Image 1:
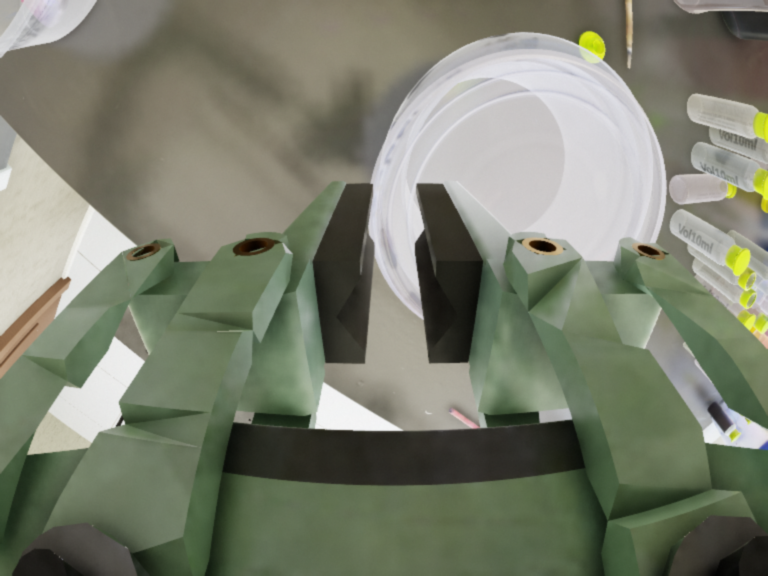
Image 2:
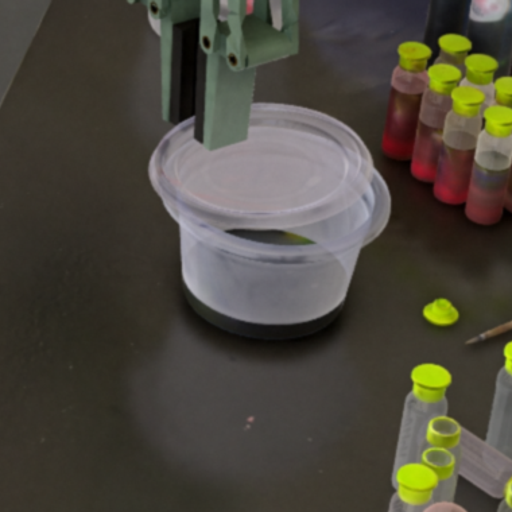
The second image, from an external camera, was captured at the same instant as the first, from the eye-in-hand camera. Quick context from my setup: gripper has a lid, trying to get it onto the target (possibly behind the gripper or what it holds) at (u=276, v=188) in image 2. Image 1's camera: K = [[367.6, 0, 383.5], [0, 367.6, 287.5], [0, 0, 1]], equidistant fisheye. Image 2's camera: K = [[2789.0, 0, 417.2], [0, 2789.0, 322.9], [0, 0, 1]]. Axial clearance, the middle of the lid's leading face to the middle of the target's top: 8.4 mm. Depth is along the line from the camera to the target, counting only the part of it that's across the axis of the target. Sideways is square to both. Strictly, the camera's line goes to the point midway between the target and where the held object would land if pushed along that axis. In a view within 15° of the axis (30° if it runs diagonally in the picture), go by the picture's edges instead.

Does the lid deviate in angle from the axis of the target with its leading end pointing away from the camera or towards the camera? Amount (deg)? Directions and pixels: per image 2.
0°
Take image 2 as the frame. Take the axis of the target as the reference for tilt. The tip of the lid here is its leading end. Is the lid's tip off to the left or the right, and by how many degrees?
The right, 7°
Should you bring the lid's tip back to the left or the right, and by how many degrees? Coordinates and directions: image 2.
The left, 7°
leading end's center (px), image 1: [533, 218]
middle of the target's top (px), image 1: [539, 194]
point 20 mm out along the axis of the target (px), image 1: [570, 214]
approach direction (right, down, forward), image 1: [-0.08, -0.50, 0.86]
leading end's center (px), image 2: [261, 169]
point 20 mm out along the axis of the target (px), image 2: [281, 151]
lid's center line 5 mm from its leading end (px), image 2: [261, 160]
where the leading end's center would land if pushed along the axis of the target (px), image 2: [259, 185]
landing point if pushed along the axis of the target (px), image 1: [522, 209]
